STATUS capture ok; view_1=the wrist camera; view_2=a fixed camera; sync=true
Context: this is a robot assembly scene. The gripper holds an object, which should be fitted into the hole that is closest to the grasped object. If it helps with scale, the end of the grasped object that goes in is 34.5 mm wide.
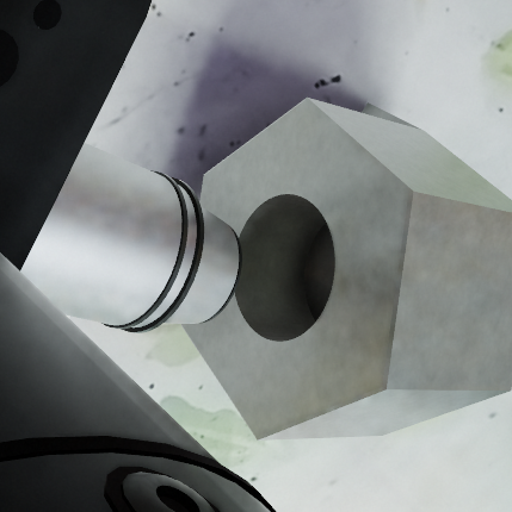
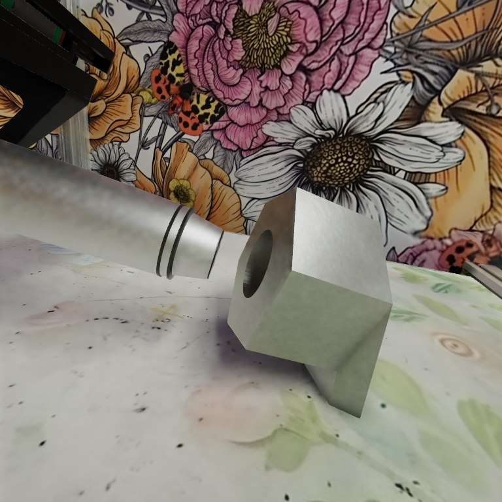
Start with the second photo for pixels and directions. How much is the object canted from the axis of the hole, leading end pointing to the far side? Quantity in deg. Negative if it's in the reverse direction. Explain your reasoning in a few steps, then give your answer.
If it were straight, the object would be seen about 82° from end-on
It's seen about 91° from end-on
Its tail end leans 91 - 82 = 9° to the far side, so its leading end points to the near side
Answer: -9
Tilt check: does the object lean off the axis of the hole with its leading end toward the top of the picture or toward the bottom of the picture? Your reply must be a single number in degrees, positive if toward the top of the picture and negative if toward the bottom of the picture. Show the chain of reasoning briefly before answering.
Leading end at (216, 254)
50 mm back along its center line: (109, 219)
If it were straight, that would be at (103, 217)
The difference has a component of 0.0 px toward the top of the picture
At about 2.32 px/mm, that's 0.0 / 2.32 = 0.0 mm
Its tail end leans asin(0.0 / 50) = 0° that way
Answer: 0
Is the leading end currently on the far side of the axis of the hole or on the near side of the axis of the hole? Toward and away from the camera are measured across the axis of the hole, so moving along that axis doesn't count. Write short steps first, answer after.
The second photo: leading end at (216, 254), hole at (256, 263)
The first photo: leading end at (206, 271), hole at (280, 266)
Let g be the gap along the axis, d the offset away from the second photo's camera, and s the offset downward in the second photo
s ≈ 2.1 mm
In the second photo it looks 18.8 mm out along the axis: 0.96 g + 0.29 d = 18.8
In the first photo it looks 3.2 mm across the axis (down is positive): -1.0 d - 0.08 s = 3.2
Solving: g = 20.6 mm, d = -3.4 mm
Answer: Near side
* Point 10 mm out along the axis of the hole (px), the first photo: (249, 263)
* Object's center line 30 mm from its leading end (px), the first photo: (99, 237)
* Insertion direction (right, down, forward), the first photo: [0.79, 0.15, 0.60]
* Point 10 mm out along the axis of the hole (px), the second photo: (237, 257)
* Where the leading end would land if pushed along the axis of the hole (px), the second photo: (257, 268)
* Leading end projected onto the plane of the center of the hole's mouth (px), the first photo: (272, 278)
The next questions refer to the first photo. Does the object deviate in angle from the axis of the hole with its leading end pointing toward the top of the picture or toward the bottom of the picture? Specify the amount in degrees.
Down, 9 degrees
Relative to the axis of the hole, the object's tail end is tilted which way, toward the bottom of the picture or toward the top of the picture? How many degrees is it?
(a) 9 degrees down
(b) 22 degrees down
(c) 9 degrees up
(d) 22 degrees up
c
